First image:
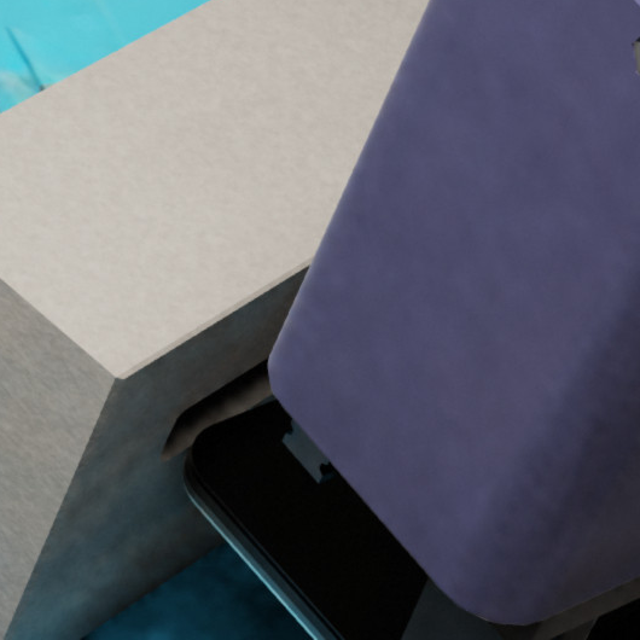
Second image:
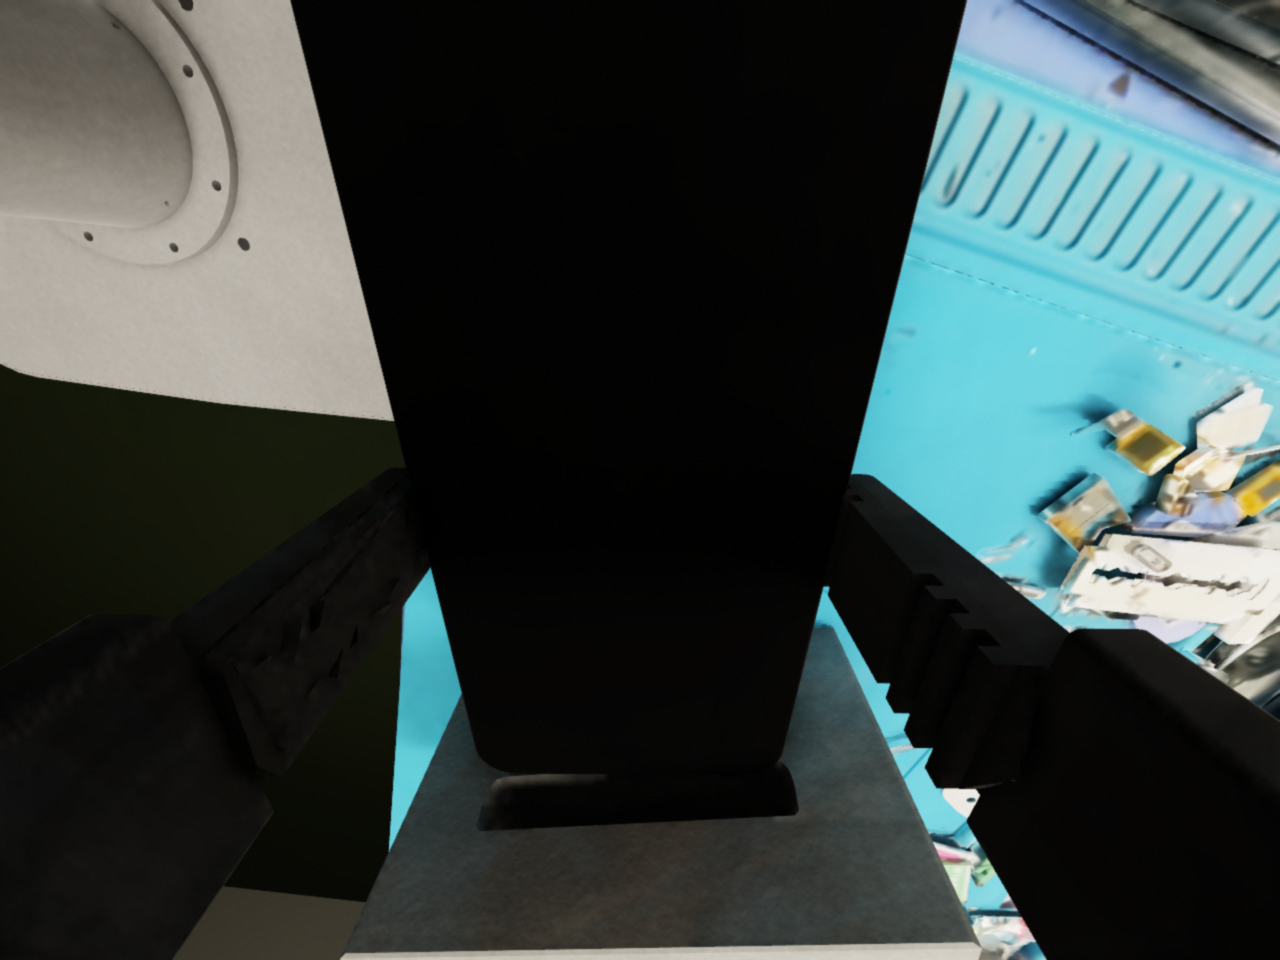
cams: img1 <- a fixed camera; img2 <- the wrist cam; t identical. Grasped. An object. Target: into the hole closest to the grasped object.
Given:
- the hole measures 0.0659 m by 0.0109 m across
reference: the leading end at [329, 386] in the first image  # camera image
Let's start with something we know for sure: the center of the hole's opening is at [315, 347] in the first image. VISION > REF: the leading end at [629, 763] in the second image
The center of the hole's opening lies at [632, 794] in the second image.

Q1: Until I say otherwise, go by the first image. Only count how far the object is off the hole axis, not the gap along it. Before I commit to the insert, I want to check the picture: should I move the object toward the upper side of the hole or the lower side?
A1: Move it toward the upper side in the picture.
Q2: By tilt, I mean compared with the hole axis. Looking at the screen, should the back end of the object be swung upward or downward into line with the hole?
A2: upward
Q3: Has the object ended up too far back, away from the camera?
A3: Yes
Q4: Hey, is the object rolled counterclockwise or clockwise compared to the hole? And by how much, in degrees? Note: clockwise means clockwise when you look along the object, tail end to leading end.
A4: counterclockwise, 2 deg
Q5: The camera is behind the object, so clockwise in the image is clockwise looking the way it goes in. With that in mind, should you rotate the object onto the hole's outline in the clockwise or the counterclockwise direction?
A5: Rotate it in the clockwise direction.
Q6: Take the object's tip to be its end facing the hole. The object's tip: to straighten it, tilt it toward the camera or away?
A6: Toward, by 8°.
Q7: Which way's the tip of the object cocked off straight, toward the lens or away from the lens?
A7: Away
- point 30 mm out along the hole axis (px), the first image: [477, 484]
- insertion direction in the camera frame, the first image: [-0.73, -0.61, 0.30]
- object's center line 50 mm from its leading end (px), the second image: [629, 574]
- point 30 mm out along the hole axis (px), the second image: [602, 695]
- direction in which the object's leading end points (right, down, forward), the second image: [-0.01, 0.89, 0.45]
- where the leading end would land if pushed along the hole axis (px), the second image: [633, 775]
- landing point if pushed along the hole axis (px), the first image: [306, 366]
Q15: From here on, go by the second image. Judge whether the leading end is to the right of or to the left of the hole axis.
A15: right
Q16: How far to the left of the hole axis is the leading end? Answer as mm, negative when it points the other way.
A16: -1
